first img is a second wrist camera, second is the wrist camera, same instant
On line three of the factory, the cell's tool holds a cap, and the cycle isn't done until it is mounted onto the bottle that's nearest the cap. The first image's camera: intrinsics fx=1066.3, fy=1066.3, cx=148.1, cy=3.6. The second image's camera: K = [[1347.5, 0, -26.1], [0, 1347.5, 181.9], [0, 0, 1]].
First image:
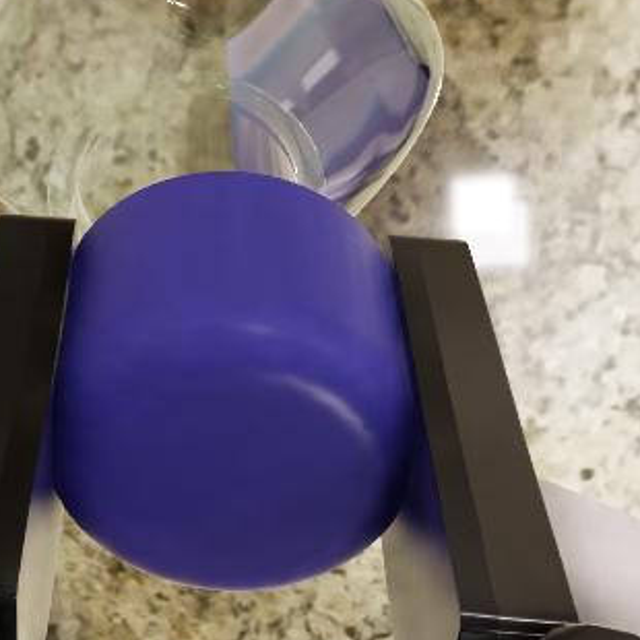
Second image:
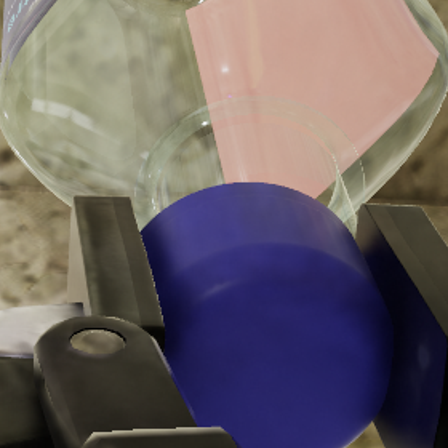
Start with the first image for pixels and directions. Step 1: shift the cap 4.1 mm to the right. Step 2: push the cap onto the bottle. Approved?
Not yet. That move goes the wrong way. Swing the cap's rear end 6° nearer to the camera, pivoting on its leading end. Move the cap 4.1 mm to the left. Then push it straight on.
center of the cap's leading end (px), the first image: [227, 307]
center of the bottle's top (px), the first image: [185, 269]
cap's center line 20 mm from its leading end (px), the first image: [228, 483]
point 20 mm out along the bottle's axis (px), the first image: [182, 402]
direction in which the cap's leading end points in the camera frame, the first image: [0.06, -0.42, 0.90]
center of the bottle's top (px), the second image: [263, 256]
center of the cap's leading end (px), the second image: [239, 293]
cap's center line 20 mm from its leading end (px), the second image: [267, 381]
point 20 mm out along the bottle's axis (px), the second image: [288, 352]
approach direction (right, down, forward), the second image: [0.04, -0.52, 0.86]
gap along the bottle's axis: 7.3 mm
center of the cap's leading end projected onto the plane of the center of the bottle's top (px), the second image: [231, 260]
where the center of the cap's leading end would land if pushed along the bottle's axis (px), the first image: [225, 265]
